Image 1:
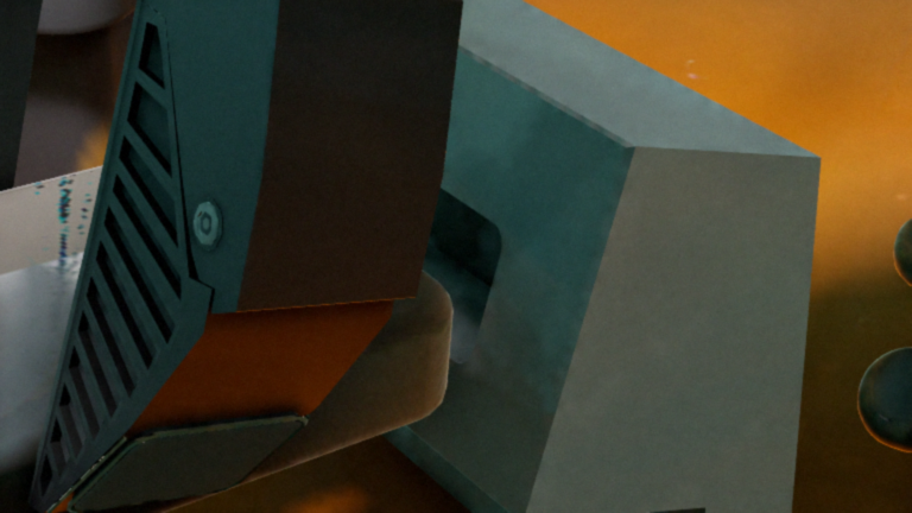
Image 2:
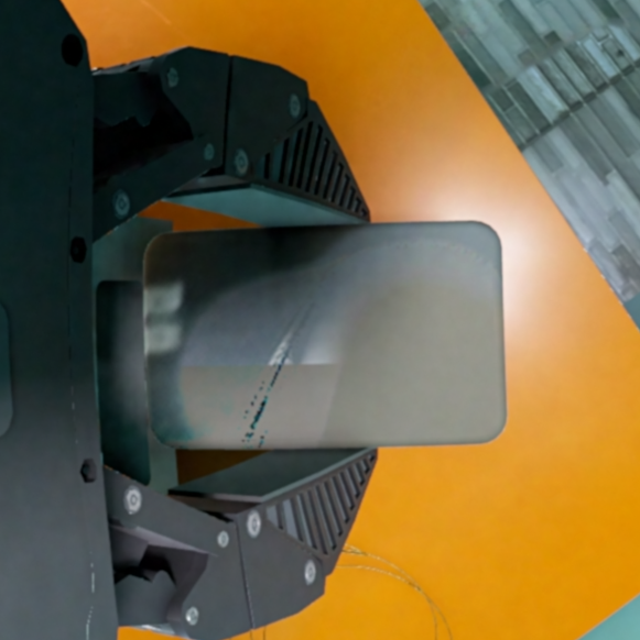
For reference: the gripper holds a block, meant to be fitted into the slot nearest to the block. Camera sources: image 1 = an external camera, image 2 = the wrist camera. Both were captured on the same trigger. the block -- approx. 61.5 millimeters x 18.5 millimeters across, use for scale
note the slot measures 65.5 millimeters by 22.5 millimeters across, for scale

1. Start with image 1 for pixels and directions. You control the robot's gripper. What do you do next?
Tilt the block's rear end 15° toward the top of the picture and 3° to the near side, pivoting on its leading end. Roll it 3° counterclockwise, as seen from its rear end. Move the block 6.7 mm toward the top of the picture and 13.8 mm to the far side. Then guide it straight in.
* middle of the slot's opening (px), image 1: [368, 216]
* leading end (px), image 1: [348, 260]
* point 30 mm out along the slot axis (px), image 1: [205, 212]
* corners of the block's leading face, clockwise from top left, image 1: [251, 134], [463, 292], [453, 397], [249, 232]
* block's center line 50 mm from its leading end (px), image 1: [44, 352]
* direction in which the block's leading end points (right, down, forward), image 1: [0.80, -0.25, 0.55]
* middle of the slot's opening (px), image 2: [122, 389]
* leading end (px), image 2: [154, 340]
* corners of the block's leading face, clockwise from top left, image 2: [141, 243], [165, 250], [170, 429], [147, 438]
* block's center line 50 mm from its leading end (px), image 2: [311, 336]
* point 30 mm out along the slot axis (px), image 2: [195, 397]
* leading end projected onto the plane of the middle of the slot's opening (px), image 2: [122, 338]
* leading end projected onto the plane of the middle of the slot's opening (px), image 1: [419, 260]
